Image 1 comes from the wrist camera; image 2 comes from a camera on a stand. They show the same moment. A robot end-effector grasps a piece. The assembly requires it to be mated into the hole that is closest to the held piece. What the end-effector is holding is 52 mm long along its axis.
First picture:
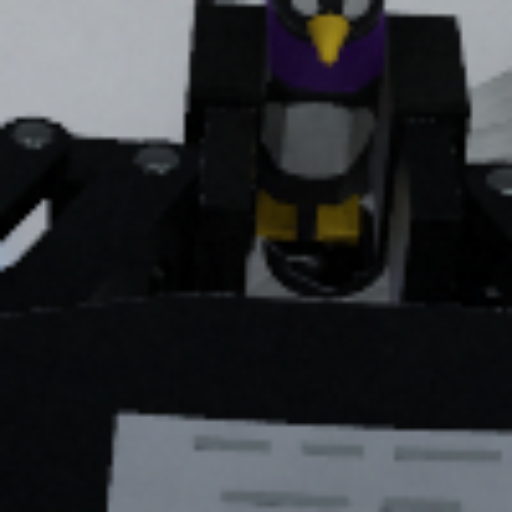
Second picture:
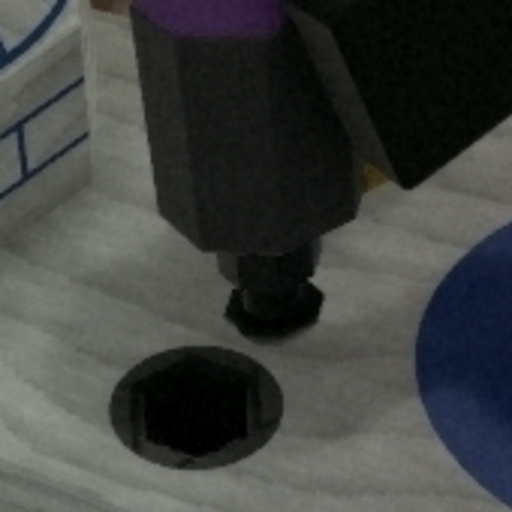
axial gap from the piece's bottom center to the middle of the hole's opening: 8.9 mm
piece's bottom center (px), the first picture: (297, 242)
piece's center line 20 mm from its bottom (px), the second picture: (257, 125)
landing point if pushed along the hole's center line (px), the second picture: (274, 399)
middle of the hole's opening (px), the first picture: (327, 247)
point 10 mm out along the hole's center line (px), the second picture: (192, 325)
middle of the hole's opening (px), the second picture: (194, 406)
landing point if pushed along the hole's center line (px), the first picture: (299, 289)
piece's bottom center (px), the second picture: (275, 326)
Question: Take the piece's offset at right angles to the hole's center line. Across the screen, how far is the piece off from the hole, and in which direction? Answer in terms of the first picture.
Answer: 3.1 mm to the left
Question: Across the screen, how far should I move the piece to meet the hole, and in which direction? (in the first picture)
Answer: 3.1 mm to the right
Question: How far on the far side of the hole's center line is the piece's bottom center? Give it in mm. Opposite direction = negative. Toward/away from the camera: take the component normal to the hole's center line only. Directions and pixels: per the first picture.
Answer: -5.5
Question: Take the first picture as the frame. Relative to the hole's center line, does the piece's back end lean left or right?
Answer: right
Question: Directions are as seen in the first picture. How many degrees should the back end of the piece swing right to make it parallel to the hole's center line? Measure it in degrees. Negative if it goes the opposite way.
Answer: -6
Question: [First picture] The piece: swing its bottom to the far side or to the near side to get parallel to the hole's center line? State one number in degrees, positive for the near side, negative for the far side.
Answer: -1
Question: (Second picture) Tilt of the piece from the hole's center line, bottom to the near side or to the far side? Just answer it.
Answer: near side
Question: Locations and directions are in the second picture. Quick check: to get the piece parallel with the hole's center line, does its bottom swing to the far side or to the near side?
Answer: far side
